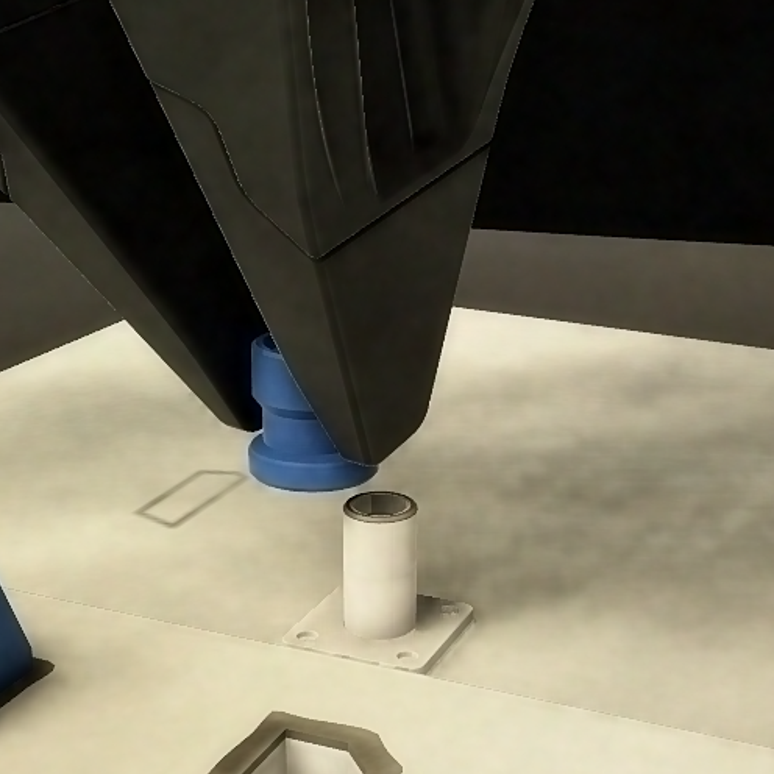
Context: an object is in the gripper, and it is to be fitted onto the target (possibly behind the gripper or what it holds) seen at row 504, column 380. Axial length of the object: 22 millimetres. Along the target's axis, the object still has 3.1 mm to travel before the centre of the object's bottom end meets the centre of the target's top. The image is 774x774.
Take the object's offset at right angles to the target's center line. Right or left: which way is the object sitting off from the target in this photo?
left
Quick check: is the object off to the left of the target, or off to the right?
It's off to the left.
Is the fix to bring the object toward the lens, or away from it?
Toward the lens, 2 mm.
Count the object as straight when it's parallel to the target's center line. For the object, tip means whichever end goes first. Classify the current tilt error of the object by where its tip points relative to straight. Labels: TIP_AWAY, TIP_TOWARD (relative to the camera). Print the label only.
TIP_TOWARD
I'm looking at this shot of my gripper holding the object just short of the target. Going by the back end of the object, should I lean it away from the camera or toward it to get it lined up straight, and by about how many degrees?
Toward the camera, 1.6°
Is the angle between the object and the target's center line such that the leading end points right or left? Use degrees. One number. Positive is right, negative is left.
-0.3
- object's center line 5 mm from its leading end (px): (313, 429)
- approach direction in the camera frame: [-0.05, 0.93, 0.37]
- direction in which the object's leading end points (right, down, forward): [-0.05, 0.94, 0.34]
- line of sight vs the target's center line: 67.3°
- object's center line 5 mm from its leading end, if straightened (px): (313, 429)
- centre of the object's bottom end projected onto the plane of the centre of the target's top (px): (314, 496)
